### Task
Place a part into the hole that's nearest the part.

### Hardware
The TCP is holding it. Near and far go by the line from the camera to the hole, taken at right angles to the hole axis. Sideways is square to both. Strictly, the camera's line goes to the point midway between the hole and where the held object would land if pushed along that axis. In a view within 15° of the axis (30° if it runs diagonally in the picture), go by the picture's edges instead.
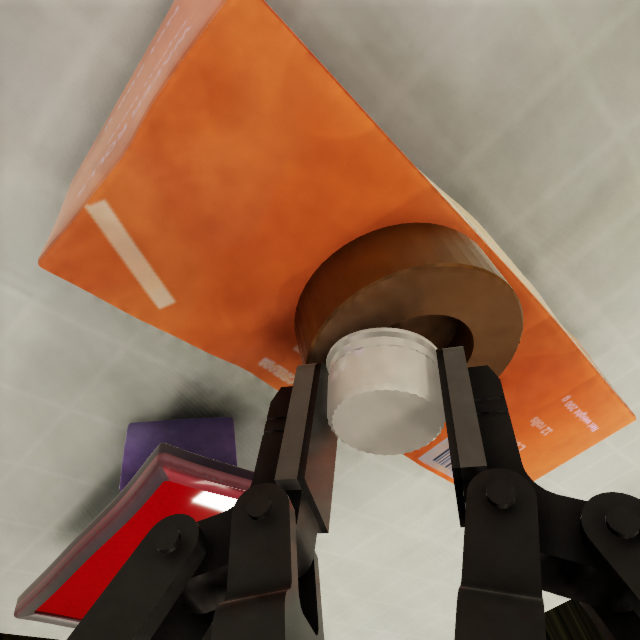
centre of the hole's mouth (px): (416, 358)
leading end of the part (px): (383, 367)
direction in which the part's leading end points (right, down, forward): [0.08, -0.65, 0.75]
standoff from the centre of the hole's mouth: 5 mm
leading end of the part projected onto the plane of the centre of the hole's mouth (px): (378, 355)
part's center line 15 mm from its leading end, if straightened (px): (400, 410)
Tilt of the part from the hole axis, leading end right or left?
right
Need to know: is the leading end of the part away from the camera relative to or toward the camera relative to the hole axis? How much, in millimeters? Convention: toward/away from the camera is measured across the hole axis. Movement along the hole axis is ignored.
toward, 7 mm
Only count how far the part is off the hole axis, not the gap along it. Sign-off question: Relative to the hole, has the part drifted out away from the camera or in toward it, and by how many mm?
In toward the camera, 7 mm
